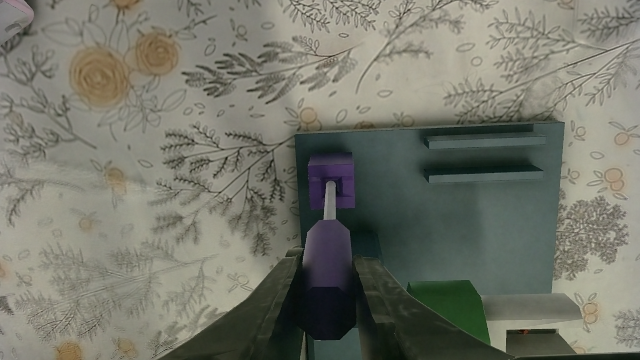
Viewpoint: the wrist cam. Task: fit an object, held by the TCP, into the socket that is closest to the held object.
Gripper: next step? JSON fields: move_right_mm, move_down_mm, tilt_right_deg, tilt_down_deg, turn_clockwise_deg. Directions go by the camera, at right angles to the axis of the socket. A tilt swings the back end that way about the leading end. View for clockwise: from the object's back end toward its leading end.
{"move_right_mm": 0.4, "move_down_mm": 2.8, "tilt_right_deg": 0, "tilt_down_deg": 1, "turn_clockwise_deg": 0}
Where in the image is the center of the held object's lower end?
(330, 184)
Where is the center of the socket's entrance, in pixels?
(331, 187)
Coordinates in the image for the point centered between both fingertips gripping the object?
(325, 253)
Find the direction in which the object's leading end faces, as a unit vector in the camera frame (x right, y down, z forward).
[0.03, -0.24, 0.97]
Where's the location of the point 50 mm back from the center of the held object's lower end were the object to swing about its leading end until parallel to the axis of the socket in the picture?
(329, 212)
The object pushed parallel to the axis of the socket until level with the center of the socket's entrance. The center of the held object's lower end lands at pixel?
(331, 182)
